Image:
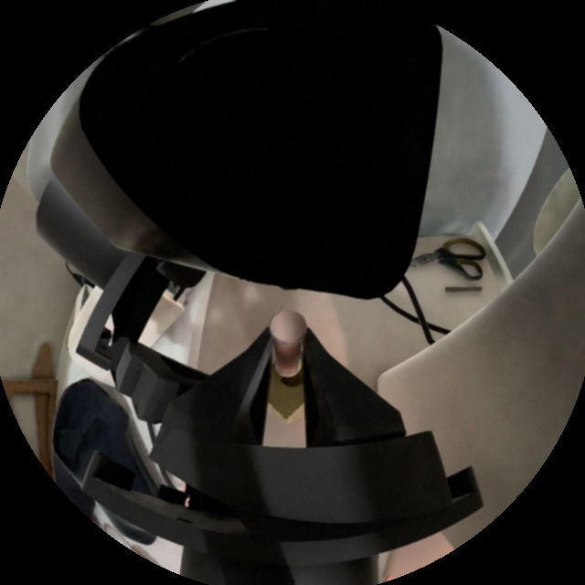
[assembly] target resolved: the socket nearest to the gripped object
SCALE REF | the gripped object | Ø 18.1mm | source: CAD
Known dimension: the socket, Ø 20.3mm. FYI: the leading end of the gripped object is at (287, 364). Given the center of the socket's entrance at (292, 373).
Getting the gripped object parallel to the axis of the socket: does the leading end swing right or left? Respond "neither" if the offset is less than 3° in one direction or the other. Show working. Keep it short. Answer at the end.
Leading end at (287, 364)
50 mm back along its center line: (288, 328)
If it were straight, that would be at (286, 328)
The difference has a component of 1.5 px right
At about 2.08 px/mm, that's 1.5 / 2.08 = 0.7 mm
Its rear end leans asin(0.7 / 50) = 1° that way, so its leading end points left
Answer: neither
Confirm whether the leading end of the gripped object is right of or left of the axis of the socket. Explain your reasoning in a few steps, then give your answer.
Leading end at (287, 364), socket at (292, 373)
Gap along the axis ≈ 11.6 mm
Pushed straight in, it lands at (287, 370)
Its miss has a component of 4.6 px left
Scale that way ≈ 1.37 px/mm
Offset = 4.6 / 1.37 = 3.4 mm
Answer: left
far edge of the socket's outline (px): (292, 360)
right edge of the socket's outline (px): (306, 373)
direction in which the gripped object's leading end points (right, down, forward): [-0.02, 0.65, 0.76]
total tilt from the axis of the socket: 1°
